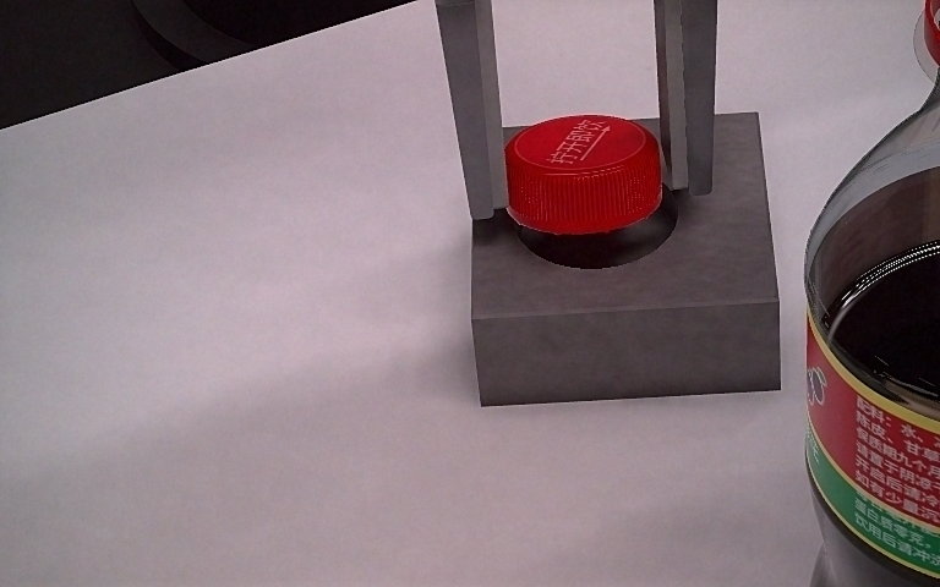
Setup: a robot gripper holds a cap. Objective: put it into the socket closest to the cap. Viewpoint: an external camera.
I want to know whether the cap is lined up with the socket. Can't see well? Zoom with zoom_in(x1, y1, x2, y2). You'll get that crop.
zoom_in(400, 30, 770, 400)
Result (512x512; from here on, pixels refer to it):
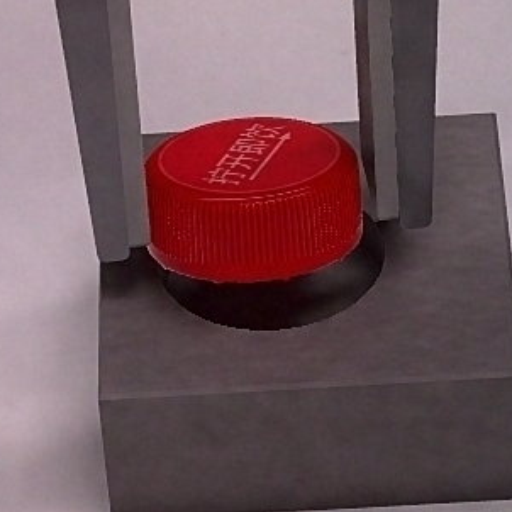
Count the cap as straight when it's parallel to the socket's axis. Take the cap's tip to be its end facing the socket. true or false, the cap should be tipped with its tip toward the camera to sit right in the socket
false
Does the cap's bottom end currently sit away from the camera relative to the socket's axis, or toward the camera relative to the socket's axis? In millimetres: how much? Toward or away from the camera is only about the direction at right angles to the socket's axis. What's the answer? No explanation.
2.6 mm toward
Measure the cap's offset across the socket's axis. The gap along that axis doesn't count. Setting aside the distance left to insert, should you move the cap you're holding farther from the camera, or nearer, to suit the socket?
Farther
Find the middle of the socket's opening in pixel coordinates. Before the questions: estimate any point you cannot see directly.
[270, 255]
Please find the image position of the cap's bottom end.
[254, 238]
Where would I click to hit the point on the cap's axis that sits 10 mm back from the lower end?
[250, 171]
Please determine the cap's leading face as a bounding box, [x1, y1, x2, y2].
[146, 193, 362, 285]
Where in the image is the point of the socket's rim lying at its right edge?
[384, 246]
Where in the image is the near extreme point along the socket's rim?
[276, 330]
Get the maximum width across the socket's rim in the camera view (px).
228
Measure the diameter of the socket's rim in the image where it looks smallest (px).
147
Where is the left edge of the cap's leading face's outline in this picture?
[146, 245]
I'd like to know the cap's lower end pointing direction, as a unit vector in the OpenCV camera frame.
[0.08, 0.89, 0.45]
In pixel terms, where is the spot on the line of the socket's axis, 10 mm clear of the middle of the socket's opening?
[266, 199]
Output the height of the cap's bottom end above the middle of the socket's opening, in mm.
5.4
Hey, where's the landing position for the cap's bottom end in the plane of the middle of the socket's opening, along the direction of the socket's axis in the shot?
[256, 268]
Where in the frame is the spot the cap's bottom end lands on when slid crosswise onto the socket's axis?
[268, 225]
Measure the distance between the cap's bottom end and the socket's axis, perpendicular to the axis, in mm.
3.3
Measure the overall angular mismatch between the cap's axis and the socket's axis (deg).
15
